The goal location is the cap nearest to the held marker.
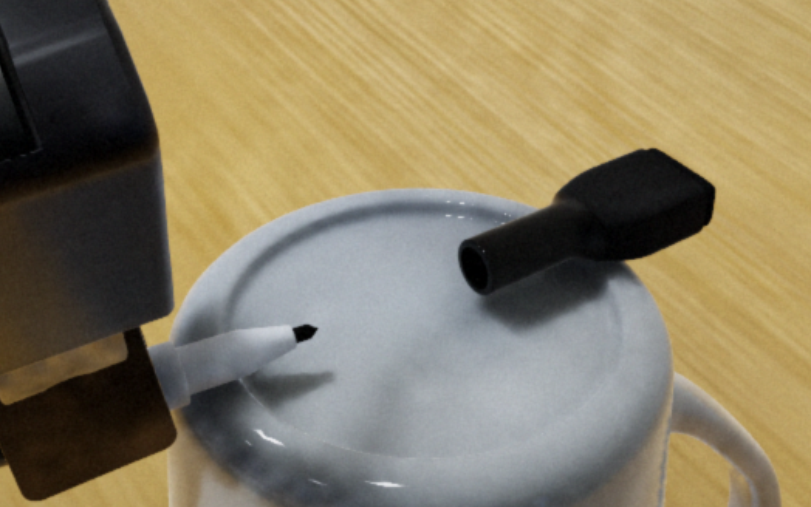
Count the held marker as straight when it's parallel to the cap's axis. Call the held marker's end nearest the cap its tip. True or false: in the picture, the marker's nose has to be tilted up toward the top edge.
True

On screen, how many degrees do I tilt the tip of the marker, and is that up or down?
5°, up

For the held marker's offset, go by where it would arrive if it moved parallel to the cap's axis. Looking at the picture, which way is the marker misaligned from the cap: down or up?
Up

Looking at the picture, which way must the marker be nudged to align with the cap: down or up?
Down

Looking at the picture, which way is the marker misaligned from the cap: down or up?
Up

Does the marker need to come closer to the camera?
Yes.

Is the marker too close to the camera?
No.

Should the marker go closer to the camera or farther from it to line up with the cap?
Closer

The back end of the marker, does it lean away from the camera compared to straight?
Yes

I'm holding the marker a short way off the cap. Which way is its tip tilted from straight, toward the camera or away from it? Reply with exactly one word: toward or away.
toward

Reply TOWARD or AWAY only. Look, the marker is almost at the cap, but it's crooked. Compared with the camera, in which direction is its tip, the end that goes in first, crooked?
TOWARD
